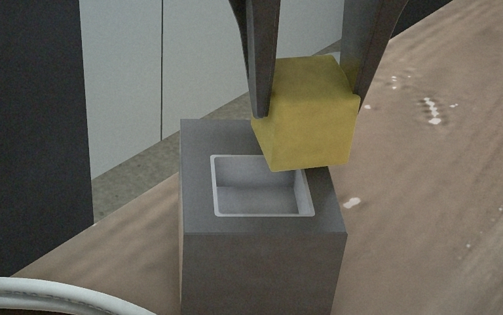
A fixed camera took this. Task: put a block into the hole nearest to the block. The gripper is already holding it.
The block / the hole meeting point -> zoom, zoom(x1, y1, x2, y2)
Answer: zoom(190, 0, 440, 250)
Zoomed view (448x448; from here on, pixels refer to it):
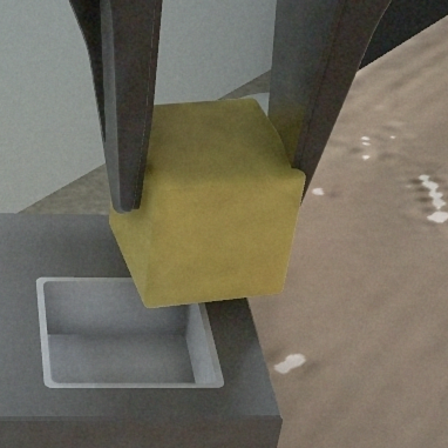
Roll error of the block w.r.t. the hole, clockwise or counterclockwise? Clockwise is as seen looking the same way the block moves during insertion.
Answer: counterclockwise
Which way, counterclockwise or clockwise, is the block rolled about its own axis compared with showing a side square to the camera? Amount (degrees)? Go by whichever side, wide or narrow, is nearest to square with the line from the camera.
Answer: 22.3 degrees counterclockwise
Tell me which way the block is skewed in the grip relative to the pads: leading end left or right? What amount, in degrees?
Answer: 0.7 degrees right
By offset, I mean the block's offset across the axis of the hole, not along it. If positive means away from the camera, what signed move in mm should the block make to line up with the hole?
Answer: -16.0 mm
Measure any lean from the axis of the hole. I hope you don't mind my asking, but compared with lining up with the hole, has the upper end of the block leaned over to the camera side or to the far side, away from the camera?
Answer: Camera side
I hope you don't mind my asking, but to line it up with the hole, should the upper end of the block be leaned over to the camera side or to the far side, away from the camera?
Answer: Far side
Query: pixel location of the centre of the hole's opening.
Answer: (126, 329)
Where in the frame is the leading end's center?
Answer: (193, 258)
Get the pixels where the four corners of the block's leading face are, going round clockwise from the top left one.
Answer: (107, 223), (237, 211), (284, 296), (144, 311)
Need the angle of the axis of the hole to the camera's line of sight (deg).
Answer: 51.2
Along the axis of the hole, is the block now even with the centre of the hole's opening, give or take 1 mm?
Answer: no
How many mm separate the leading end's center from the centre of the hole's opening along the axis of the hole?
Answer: 5.0 mm
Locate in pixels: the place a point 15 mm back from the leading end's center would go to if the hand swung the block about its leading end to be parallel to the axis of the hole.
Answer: (203, 187)
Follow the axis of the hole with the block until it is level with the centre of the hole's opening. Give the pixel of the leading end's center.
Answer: (189, 281)
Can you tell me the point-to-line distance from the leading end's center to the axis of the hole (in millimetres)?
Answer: 18.8
